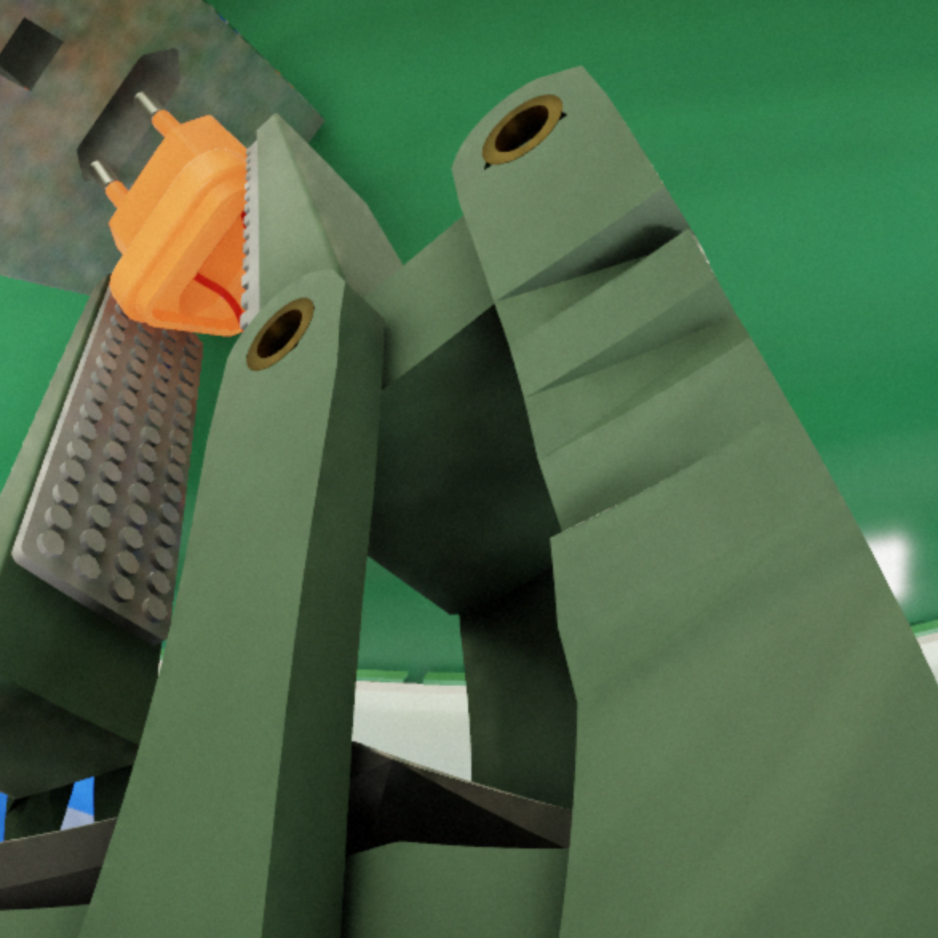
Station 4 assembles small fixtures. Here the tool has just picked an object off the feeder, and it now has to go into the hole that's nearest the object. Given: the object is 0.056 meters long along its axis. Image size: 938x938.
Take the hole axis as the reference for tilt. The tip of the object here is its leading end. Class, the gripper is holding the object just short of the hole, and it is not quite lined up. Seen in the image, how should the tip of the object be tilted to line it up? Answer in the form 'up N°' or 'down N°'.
down 7°

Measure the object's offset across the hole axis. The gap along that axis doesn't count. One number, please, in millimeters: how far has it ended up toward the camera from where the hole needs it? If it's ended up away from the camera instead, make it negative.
+3 mm

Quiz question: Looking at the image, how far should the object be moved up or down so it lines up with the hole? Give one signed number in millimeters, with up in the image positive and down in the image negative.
+4 mm

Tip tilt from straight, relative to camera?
7° away from the camera.

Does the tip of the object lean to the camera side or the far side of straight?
It leans to the far side, by 7°.

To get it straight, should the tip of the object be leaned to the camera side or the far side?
Lean it 7° to the camera side.
